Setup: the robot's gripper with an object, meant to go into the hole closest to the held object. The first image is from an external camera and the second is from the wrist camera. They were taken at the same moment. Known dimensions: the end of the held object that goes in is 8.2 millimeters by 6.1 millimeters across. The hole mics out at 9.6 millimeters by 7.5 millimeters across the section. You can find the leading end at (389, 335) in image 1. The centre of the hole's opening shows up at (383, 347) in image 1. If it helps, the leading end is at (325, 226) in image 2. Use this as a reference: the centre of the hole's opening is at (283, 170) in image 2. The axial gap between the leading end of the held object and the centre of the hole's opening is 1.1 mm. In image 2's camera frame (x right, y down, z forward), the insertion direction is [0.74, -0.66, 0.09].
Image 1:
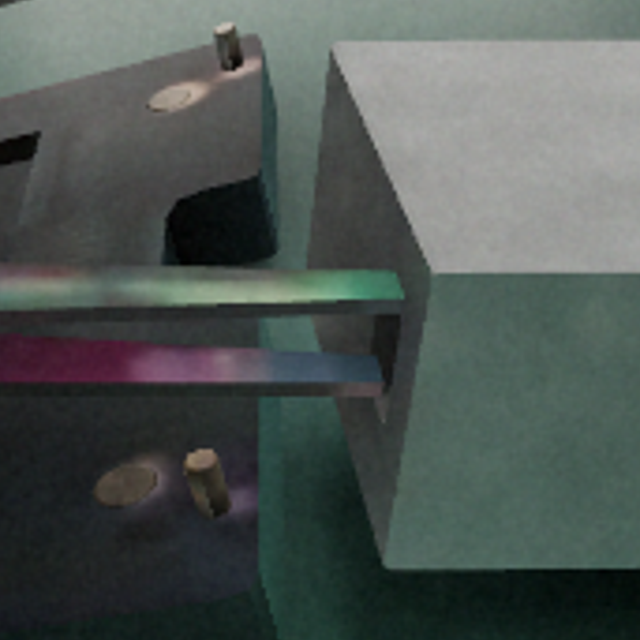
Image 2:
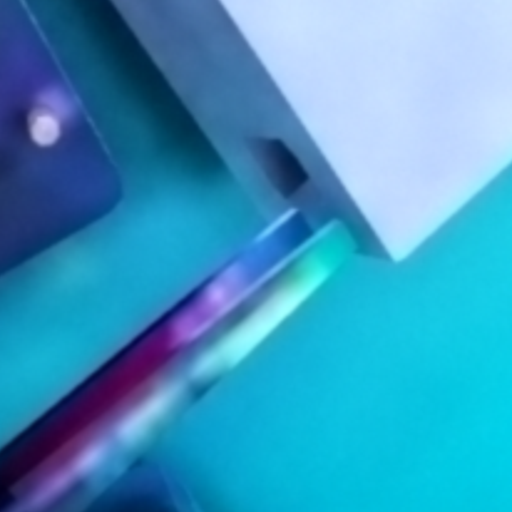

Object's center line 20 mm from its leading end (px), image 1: (98, 332)
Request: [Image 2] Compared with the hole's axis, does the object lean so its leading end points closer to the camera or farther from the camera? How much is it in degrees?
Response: Farther, 1°
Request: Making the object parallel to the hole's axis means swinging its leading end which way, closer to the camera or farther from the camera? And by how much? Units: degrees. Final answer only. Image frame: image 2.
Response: Closer, 1°
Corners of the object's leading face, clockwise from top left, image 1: (395, 270), (404, 298), (383, 397), (375, 368)
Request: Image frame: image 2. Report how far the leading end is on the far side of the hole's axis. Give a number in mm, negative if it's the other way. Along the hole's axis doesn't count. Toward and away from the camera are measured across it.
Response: -1.8
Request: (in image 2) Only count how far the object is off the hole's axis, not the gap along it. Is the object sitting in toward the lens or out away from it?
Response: in
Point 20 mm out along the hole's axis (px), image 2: (120, 313)
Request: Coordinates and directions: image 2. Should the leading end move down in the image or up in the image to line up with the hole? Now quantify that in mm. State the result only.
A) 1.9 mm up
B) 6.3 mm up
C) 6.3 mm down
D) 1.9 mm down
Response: B
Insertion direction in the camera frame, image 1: [1.00, -0.01, 0.01]
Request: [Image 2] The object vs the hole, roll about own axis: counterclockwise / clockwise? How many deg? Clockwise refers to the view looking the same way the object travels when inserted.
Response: Clockwise, 6°
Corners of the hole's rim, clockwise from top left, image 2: (238, 136), (284, 139), (329, 206), (282, 198)
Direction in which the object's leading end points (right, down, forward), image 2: [0.73, -0.67, 0.11]
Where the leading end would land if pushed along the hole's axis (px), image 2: (333, 218)
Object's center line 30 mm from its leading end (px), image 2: (80, 449)
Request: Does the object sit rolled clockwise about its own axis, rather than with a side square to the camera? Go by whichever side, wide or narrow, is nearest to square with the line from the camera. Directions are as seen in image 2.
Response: Yes
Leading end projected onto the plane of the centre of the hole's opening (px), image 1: (405, 335)
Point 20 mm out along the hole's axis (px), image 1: (110, 348)
